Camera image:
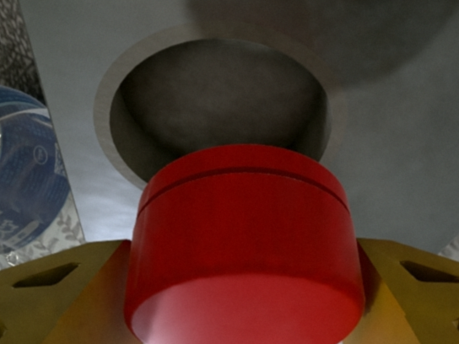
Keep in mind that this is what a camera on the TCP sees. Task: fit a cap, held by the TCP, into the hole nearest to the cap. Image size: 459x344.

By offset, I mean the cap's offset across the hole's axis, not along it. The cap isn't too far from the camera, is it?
Yes, it is.
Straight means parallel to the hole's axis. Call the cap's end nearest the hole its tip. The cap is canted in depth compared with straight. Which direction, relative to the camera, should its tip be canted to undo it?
Toward the camera
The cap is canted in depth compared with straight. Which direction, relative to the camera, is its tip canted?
Away from the camera
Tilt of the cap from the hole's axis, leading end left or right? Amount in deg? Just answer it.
0°
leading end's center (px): x=244, y=220
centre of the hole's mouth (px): x=223, y=140
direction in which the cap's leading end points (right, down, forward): [-0.03, -0.83, 0.56]
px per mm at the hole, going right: 6.8
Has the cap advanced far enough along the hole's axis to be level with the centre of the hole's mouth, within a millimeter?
no
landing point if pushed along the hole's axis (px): x=242, y=164
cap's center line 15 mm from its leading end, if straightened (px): x=247, y=318
